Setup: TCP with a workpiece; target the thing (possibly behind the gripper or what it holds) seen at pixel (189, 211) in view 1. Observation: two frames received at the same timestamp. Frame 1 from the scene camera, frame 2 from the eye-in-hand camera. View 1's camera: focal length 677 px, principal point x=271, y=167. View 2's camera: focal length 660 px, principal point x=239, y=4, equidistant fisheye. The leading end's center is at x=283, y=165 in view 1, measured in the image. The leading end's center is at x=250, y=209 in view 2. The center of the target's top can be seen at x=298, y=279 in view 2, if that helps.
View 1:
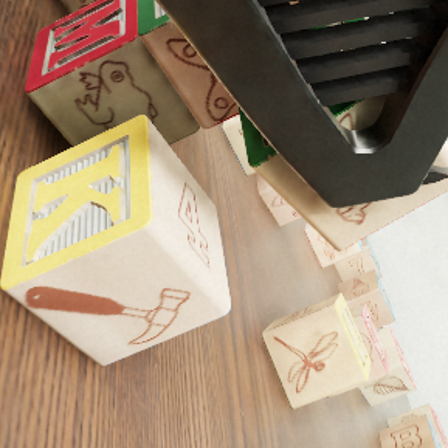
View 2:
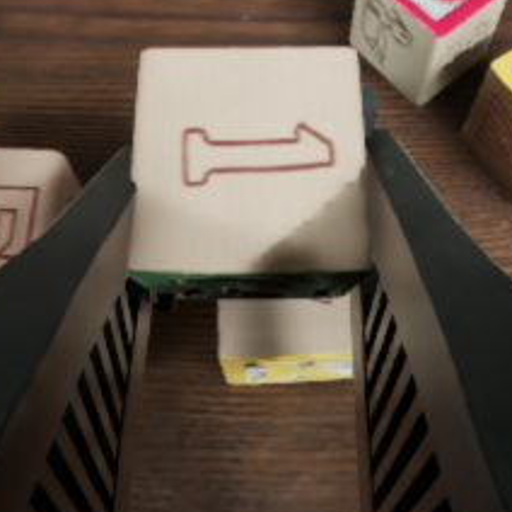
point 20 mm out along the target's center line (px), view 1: x=283, y=169
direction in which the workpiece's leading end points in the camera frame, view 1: [-0.81, 0.51, 0.28]
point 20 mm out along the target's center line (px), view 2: x=304, y=240
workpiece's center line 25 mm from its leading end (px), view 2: x=248, y=165
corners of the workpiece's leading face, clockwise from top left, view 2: x=166, y=124, x=335, y=123, x=343, y=297, x=158, y=298
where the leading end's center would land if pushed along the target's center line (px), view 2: x=252, y=249
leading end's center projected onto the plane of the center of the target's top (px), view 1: x=201, y=201
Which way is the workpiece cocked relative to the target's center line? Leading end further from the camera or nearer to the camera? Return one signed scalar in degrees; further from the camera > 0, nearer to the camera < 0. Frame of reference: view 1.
8
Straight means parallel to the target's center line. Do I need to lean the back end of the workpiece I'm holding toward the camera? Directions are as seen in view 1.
No.
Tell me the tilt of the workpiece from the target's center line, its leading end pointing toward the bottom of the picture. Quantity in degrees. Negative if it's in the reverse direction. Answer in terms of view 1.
8
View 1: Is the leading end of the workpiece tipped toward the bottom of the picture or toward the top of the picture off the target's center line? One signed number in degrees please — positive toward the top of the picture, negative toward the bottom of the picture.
-8
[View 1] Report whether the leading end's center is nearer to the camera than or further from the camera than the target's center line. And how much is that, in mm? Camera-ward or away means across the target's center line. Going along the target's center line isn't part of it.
further, 10.5 mm
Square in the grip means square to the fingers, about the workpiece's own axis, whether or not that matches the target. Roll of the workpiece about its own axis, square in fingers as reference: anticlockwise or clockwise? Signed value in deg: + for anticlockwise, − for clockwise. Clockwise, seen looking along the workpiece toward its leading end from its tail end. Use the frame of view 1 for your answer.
-1
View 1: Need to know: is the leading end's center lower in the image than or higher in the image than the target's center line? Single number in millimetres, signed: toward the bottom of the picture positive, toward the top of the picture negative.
-0.8
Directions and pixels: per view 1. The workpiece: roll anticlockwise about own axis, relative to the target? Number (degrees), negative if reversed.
-2
